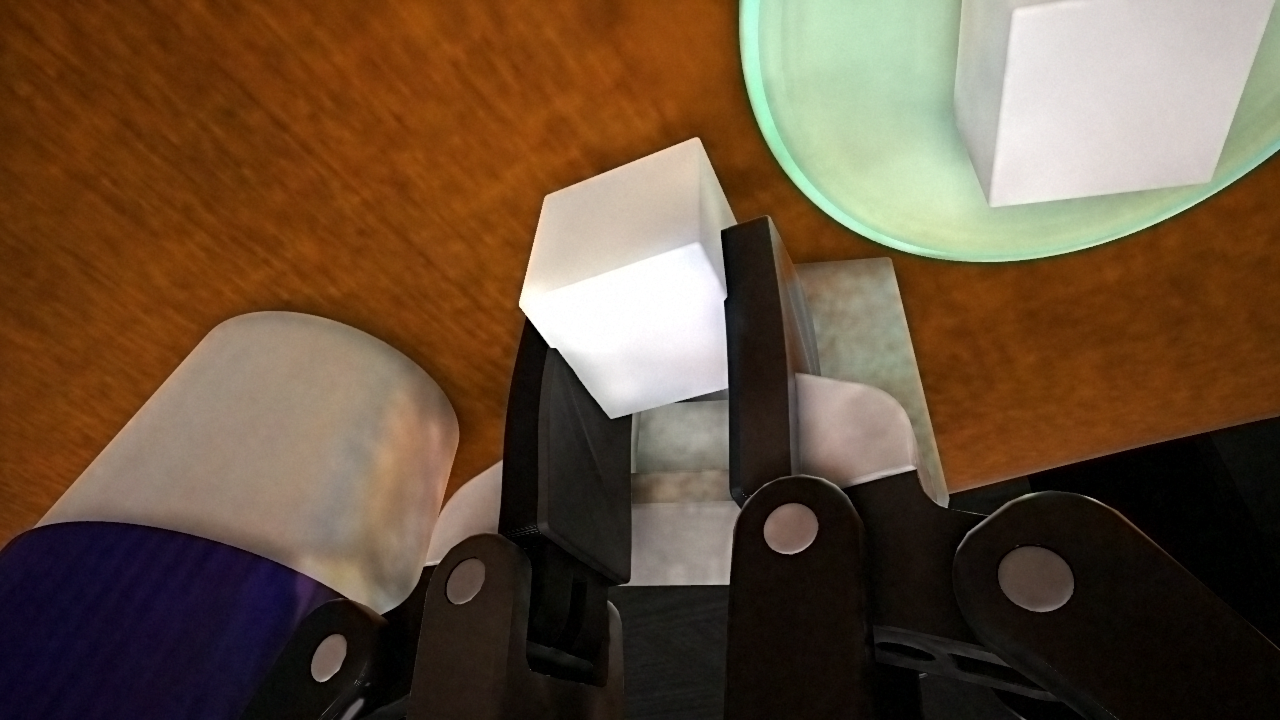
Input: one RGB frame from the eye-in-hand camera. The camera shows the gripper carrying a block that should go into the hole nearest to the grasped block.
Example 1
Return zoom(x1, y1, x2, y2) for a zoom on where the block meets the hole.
zoom(550, 190, 960, 600)
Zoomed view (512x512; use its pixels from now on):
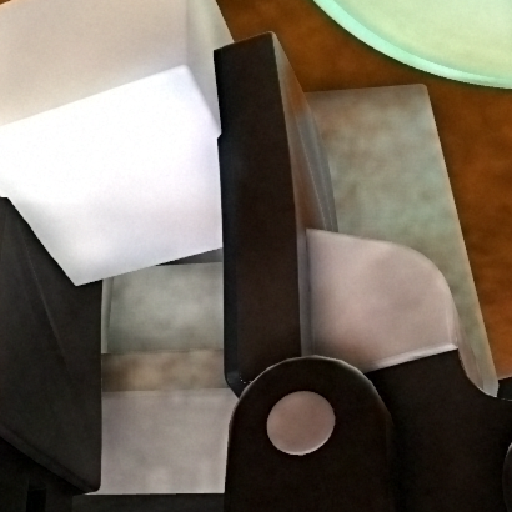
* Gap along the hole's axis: 15.8 mm

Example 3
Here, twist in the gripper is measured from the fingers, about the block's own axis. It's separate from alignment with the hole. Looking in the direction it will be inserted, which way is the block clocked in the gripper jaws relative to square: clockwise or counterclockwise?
Counterclockwise

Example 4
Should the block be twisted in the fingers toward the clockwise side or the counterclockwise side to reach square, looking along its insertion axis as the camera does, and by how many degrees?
the clockwise side, 2 degrees

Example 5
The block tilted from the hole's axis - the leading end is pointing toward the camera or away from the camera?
Toward

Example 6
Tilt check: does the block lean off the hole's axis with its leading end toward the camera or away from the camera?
Toward
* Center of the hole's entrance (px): x=184, y=270
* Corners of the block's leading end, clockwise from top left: x=83, y=149, x=257, y=93, x=271, y=236, x=68, y=290

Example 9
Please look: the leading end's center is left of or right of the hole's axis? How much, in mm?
0.2 mm left
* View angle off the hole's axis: 40°
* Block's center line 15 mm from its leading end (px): x=114, y=97
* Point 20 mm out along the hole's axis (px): x=164, y=161

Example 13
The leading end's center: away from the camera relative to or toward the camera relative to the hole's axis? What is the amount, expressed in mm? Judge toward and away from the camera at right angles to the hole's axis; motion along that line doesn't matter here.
0.2 mm toward

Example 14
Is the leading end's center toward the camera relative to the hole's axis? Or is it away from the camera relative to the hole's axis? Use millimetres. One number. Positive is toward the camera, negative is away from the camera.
0.2

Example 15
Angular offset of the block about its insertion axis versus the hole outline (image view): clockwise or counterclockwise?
counterclockwise
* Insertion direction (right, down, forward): [0.17, 0.68, 0.71]
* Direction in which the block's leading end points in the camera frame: [0.42, 0.65, 0.64]
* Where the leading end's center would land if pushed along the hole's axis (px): x=182, y=272
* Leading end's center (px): x=167, y=188
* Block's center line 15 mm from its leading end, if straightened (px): x=148, y=91
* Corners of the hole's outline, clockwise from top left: x=98, y=207, x=277, y=195, x=287, y=346, x=81, y=354
